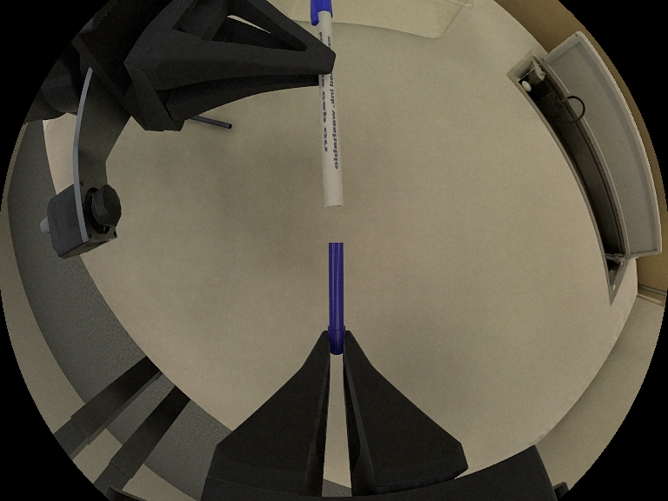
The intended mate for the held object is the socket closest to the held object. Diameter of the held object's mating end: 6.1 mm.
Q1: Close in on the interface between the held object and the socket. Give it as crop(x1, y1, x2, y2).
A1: crop(240, 180, 400, 340)
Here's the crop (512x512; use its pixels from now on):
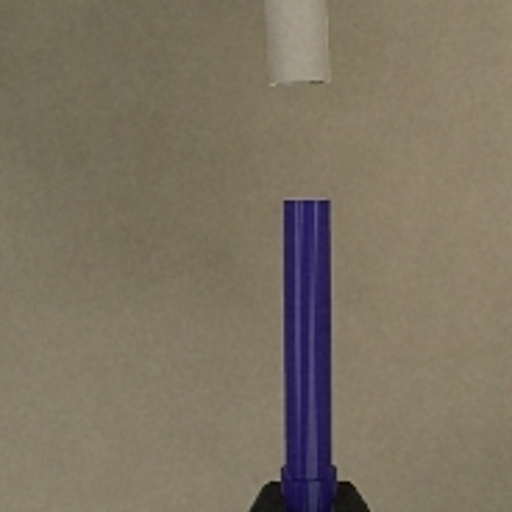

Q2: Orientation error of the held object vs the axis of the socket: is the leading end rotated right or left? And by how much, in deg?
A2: 2 deg right

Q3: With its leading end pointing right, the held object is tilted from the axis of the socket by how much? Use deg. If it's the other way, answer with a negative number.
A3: 2

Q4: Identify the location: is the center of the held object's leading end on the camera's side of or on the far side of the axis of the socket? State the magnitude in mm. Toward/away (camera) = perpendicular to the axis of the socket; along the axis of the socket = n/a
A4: Can't tell exactly from this view: somewhere between 14.0 mm to the camera's side and 6.0 mm to the far side. I'd look again from closer, or from another side.
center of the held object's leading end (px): [306, 199]
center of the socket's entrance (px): [299, 83]
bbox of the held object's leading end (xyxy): [282, 198, 330, 200]
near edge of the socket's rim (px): [299, 81]
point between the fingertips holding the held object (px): [308, 510]
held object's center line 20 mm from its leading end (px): [307, 353]
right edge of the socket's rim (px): [325, 82]
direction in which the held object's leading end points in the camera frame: [-0.01, -1.00, -0.09]
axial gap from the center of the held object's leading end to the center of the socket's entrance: 15.1 mm
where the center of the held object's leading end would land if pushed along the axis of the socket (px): [300, 79]
